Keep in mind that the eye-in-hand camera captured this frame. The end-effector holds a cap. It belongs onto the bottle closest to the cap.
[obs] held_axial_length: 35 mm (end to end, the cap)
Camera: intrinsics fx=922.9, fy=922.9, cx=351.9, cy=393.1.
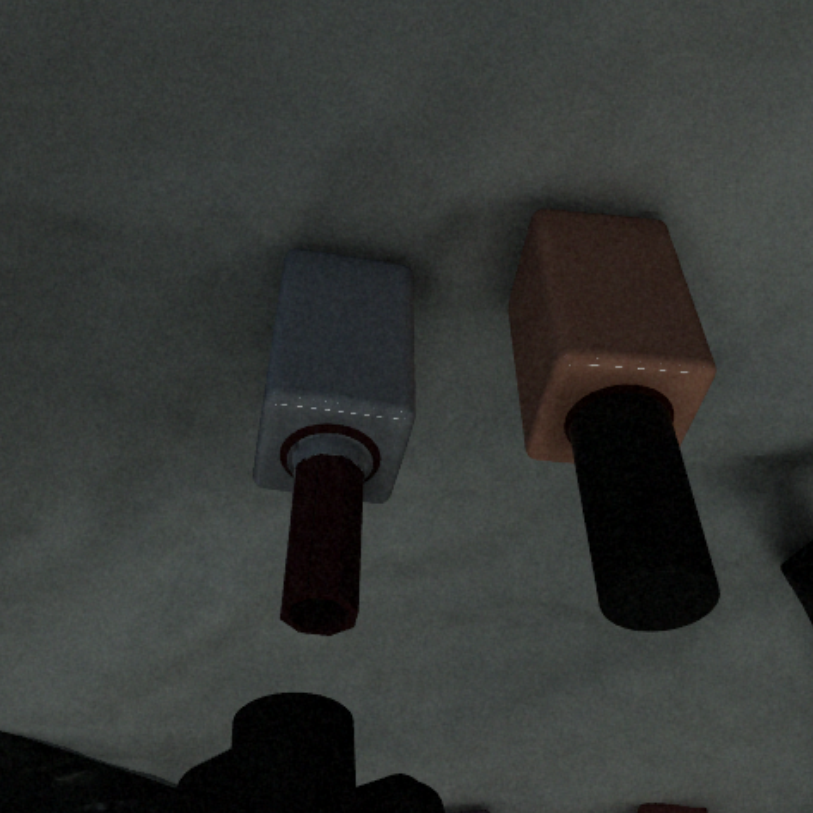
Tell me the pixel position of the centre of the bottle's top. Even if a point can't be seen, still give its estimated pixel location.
(319, 615)
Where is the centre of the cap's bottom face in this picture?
(293, 721)
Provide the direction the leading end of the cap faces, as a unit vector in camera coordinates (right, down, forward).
[-0.04, -0.69, 0.73]
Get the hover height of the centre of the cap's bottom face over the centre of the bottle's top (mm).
19 mm
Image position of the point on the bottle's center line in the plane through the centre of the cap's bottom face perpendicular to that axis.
(311, 731)
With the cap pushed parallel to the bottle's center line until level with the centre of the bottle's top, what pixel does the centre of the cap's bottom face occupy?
(303, 604)
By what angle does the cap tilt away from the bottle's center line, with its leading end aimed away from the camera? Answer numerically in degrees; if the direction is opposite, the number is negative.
2
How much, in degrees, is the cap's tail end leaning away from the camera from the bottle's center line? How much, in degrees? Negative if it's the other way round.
-2
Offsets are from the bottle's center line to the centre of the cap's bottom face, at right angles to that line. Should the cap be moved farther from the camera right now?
Yes
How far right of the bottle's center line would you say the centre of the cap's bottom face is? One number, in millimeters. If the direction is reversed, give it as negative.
-3
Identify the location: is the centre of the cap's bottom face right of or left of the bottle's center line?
left
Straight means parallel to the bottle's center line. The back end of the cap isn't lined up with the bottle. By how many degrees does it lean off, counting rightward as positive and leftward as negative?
+4°
